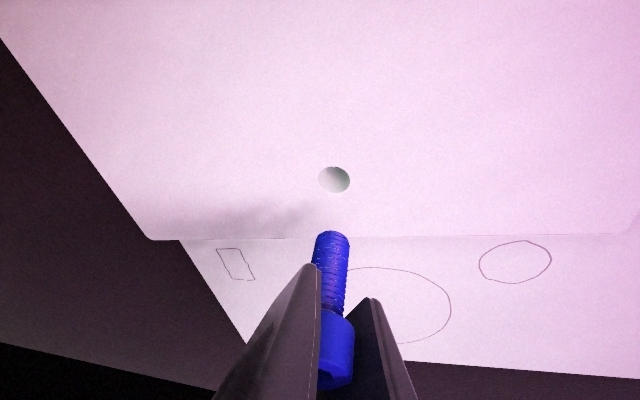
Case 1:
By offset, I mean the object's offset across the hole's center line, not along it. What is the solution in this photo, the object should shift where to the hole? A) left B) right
A
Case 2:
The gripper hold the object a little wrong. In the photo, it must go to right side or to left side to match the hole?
Left side
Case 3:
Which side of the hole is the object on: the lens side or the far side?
the far side
